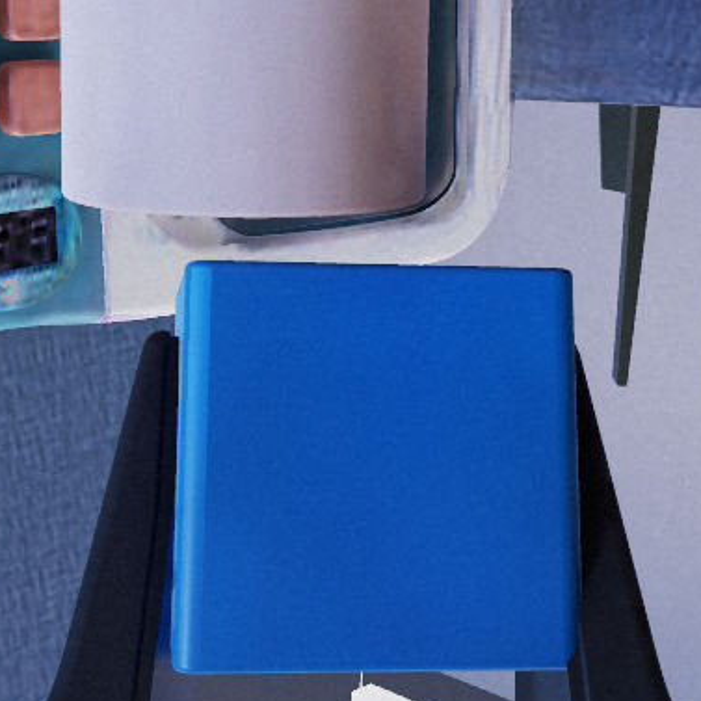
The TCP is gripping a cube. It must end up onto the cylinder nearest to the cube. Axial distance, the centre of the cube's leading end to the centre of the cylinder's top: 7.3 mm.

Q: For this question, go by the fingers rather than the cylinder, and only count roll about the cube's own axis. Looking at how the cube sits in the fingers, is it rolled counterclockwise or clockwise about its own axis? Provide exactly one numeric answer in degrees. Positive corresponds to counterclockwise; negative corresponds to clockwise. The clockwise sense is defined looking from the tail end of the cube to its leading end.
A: -7
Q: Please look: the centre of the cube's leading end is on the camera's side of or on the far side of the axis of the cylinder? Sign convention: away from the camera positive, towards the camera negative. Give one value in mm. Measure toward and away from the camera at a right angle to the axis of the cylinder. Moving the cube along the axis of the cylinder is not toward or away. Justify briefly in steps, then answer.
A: Leading end at x=357, y=282, cylinder at x=244, y=196
Gap along the axis ≈ 7.3 mm
Pushed straight on, it lands at x=359, y=193
Its miss has a component of 3.8 px away from the camera
Scale that way ≈ 1.38 px/mm
Offset = 3.8 / 1.38 = 2.8 mm
Final answer: 2.8
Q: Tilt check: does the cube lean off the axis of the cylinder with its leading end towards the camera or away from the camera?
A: away
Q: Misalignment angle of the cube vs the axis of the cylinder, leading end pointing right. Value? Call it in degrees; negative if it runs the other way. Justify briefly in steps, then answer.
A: Leading end at x=357, y=282
20 mm back along its center line: x=355, y=531
If it were straight, that would be at x=353, y=519
The difference has a component of 0.0 px right
At about 12.22 px/mm, that's 0.0 / 12.22 = 0.0 mm
Its tail end leans asin(0.0 / 20) = 0° that way
Final answer: 0
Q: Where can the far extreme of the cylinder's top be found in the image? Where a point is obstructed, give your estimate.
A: x=250, y=178
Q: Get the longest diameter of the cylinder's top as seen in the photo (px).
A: 362 px
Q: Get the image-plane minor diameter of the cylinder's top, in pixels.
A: 41 px
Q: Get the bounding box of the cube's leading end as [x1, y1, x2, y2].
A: [175, 258, 579, 301]
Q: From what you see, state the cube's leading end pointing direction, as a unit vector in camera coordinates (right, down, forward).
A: [0.01, -0.99, 0.14]
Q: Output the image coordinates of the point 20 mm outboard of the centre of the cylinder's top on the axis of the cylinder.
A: x=242, y=441
